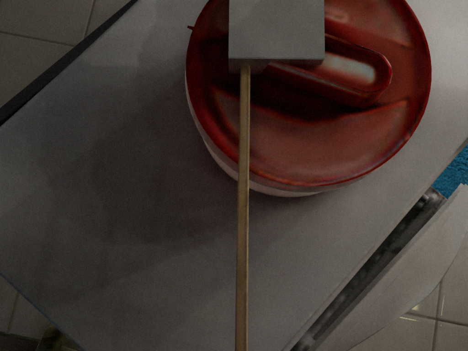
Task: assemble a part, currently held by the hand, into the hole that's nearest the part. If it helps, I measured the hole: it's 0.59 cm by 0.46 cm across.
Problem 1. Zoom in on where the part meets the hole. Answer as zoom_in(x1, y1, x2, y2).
zoom_in(190, 50, 290, 150)
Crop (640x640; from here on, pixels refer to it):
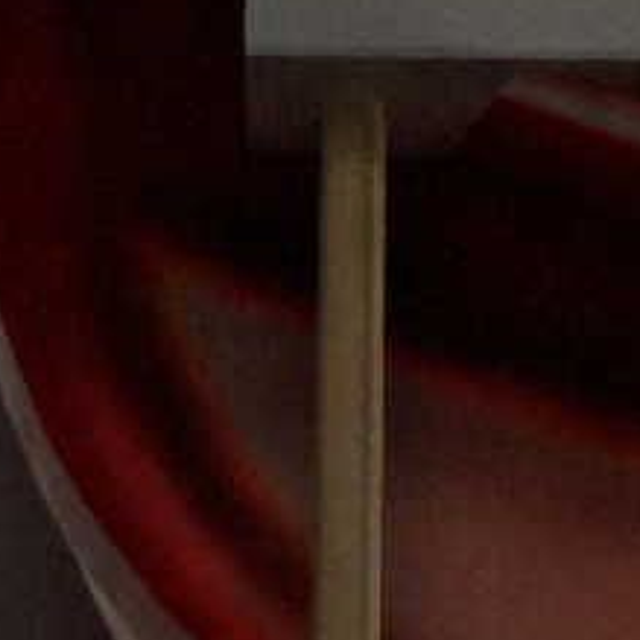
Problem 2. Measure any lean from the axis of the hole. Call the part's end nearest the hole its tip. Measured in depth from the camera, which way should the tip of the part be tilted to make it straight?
Toward the camera
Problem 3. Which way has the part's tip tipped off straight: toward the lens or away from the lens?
Away from the lens, by 7.6°.
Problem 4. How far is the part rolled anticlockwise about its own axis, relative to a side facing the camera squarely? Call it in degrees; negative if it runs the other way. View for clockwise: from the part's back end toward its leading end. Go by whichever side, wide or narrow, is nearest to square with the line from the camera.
6.1
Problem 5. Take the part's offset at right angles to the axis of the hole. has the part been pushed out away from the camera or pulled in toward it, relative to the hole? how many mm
pulled in toward the camera, 6.3 mm
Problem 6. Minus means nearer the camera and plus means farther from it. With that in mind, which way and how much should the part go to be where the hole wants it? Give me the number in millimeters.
+6.3 mm
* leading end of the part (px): [352, 113]
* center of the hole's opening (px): [347, 131]
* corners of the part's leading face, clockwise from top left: [320, 103], [381, 99], [385, 123], [325, 126]
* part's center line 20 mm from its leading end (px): [350, 365]
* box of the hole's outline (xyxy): [308, 119, 387, 143]
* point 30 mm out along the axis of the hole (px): [343, 519]
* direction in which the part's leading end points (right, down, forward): [0.02, -0.96, 0.26]
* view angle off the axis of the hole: 67.9 degrees
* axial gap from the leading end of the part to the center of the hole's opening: 1.2 mm
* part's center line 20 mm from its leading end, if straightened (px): [350, 379]
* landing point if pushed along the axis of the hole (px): [353, 97]
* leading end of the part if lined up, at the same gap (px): [347, 146]
